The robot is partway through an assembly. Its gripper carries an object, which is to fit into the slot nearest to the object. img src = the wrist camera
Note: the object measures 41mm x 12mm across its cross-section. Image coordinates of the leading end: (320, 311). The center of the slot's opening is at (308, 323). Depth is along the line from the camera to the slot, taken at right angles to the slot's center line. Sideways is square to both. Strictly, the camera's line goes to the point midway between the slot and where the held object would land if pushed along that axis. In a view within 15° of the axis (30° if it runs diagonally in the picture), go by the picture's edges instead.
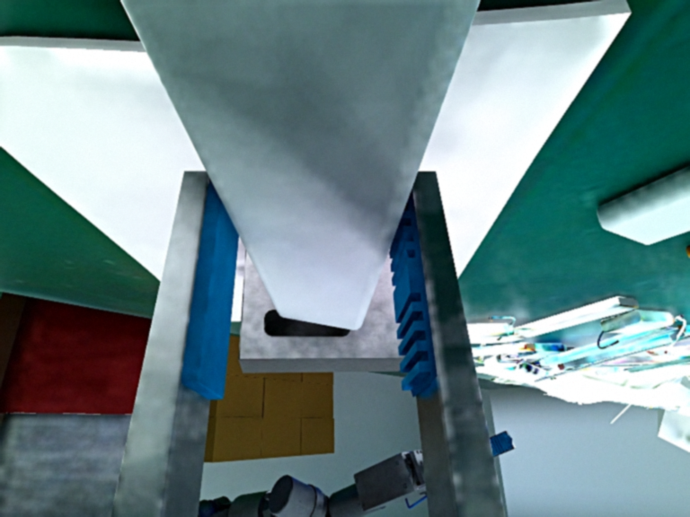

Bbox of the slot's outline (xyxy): [263, 309, 351, 336]
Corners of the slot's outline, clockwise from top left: (264, 309), (349, 310), (351, 336), (263, 336)
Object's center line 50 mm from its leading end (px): (317, 278)
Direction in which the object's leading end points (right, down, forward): [-0.04, 0.35, 0.93]
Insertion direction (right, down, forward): [-0.18, 0.39, 0.91]
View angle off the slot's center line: 15.0°
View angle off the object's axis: 13.5°
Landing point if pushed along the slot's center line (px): (318, 316)
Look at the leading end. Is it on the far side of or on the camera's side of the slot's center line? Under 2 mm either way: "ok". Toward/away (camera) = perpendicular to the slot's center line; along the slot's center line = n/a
Far side
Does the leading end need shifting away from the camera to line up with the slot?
No
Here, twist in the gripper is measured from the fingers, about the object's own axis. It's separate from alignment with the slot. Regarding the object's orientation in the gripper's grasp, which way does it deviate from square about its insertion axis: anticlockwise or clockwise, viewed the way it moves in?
Clockwise
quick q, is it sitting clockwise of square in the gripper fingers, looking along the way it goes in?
yes
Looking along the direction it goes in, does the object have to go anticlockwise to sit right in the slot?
Yes
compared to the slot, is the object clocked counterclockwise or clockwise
clockwise
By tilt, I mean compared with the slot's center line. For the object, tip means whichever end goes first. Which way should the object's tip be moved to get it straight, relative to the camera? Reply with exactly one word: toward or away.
toward
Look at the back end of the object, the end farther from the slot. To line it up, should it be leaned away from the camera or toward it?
Away
